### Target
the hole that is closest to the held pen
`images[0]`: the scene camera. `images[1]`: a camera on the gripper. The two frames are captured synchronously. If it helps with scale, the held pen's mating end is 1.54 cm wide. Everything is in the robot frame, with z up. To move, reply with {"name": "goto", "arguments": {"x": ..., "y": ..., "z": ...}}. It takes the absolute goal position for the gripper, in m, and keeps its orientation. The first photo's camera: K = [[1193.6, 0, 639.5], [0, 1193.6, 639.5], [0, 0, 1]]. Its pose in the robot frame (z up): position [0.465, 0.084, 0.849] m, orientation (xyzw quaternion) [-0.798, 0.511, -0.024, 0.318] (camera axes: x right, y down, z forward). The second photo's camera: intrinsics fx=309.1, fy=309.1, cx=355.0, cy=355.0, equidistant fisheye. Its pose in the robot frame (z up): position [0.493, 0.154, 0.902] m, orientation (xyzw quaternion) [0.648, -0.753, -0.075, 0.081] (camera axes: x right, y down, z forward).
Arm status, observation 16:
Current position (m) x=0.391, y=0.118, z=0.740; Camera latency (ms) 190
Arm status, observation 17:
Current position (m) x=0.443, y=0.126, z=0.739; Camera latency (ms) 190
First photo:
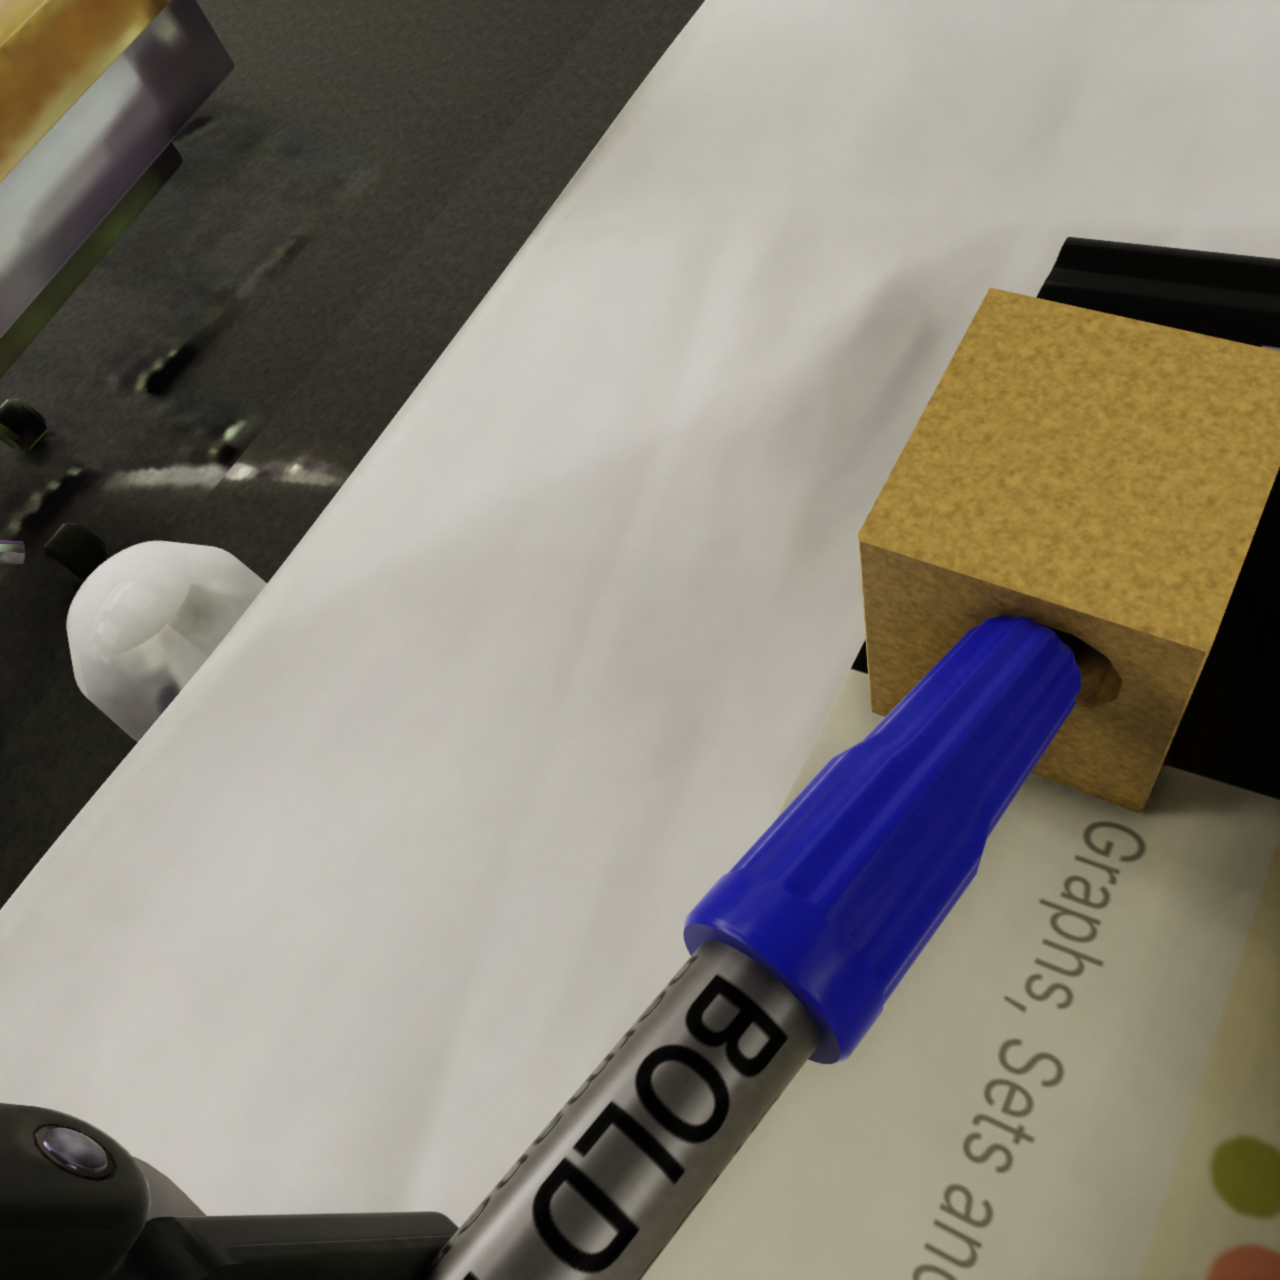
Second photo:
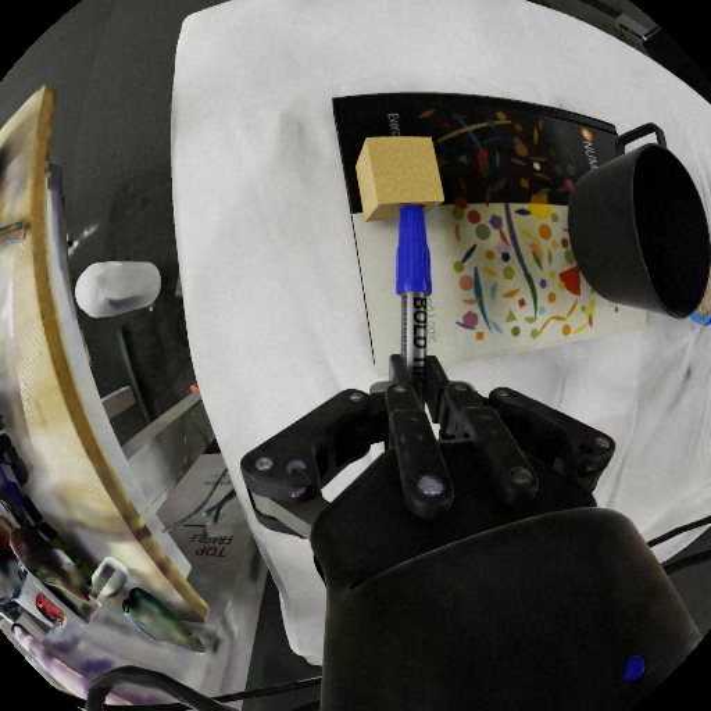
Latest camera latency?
190 ms
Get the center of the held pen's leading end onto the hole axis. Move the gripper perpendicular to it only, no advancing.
{"name": "goto", "arguments": {"x": 0.443, "y": 0.125, "z": 0.735}}
